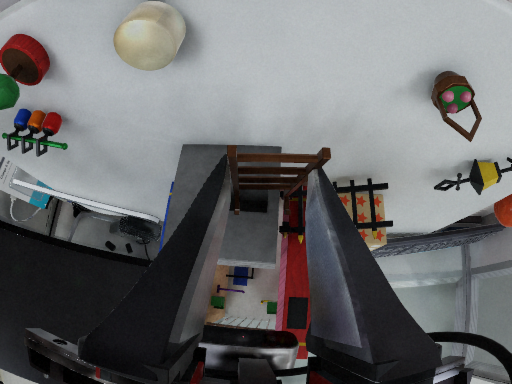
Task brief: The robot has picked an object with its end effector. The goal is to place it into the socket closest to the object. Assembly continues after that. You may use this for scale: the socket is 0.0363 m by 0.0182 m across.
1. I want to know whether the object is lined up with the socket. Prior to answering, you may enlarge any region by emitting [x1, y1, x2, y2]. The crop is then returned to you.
[170, 70, 390, 290]
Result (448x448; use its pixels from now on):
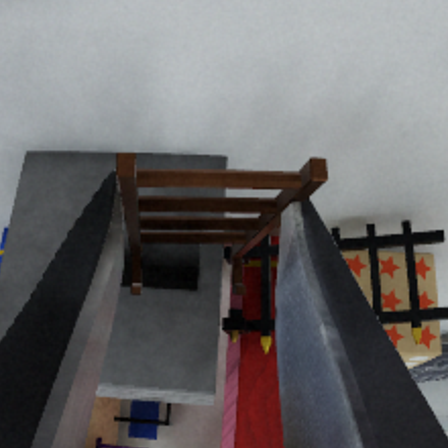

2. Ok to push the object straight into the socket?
No. Tilt the object's rear end 4° to the left and 13° away from the viewer, pivoting on its leading end. Turn it 5° clockwise, as seen from its rear end. Move the object 12.3 mm to the left and 10.2 mm away from the viewer. Then slide it straight in.

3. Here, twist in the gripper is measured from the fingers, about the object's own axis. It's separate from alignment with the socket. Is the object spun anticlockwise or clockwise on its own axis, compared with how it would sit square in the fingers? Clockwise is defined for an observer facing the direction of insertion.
anticlockwise
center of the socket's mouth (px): (146, 262)
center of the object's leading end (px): (186, 270)
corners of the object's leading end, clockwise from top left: (132, 245), (240, 246), (241, 294), (131, 294)
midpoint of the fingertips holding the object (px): (212, 187)
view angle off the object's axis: 9°
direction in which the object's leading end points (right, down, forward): [-0.05, 0.17, 0.98]
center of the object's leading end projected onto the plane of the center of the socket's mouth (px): (188, 281)
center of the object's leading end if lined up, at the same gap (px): (141, 249)
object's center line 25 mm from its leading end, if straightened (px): (183, 239)
